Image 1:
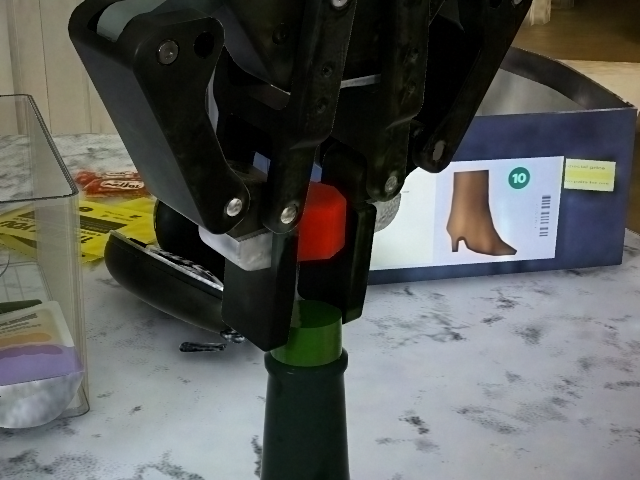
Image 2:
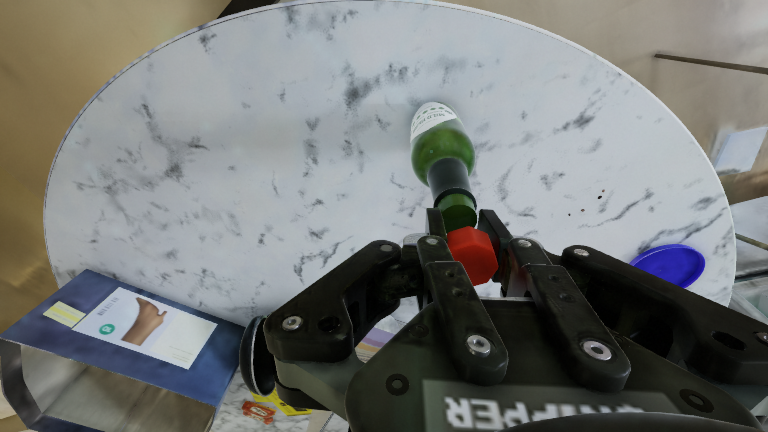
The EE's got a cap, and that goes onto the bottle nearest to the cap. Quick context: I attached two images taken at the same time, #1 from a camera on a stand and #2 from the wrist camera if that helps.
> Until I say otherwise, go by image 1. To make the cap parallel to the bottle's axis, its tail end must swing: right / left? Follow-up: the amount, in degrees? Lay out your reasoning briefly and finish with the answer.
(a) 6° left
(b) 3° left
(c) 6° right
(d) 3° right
Leading end at [299, 242]
10 mm back along its center line: [301, 209]
If it were straight, that would be at [299, 208]
The difference has a component of 2.3 px right
At about 3.65 px/mm, that's 2.3 / 3.65 = 0.6 mm
Its tail end leans asin(0.6 / 10) = 3° that way, so its leading end points left
=> b
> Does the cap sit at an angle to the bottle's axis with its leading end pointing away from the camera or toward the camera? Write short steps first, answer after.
If it were straight, the cap would be seen about 70° from end-on
It's seen about 66° from end-on
Its tail end leans 70 - 66 = 4° toward the camera, so its leading end points away from the camera
=> Away
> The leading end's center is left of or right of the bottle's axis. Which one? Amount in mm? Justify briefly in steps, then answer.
Leading end at [299, 242], bottle at [306, 313]
Gap along the axis ≈ 21.0 mm
Pushed straight on, it lands at [299, 312]
Its miss has a component of 6.8 px left
Scale that way ≈ 3.54 px/mm
Offset = 6.8 / 3.54 = 1.9 mm
=> 1.9 mm left
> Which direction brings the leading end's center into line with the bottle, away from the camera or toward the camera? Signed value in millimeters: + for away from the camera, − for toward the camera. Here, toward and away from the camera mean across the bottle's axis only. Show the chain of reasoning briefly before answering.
Image 1: leading end at [299, 242], bottle at [306, 313]
Image 2: leading end at [465, 248], bottle at [457, 220]
Let g be the gap along the axis, d the offset away from image 1's camera, and s the offset to the right in image 1
s ≈ -1.9 mm
In image 1 it looks 19.6 mm out along the axis: 0.92 g + 0.4 d = 19.6
In image 2 it looks 0.3 mm across the axis (right is positive): -0.86 d - 0.52 s = 0.3
Solving: g = 21.0 mm, d = 0.8 mm
=> -0.8
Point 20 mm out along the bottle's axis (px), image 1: [306, 247]
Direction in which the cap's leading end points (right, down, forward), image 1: [-0.07, 0.91, 0.41]
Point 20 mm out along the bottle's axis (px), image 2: [463, 244]
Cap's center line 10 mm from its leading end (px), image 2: [469, 261]
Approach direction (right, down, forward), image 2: [0.07, -0.54, 0.84]
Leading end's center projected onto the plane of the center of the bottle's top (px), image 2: [459, 223]
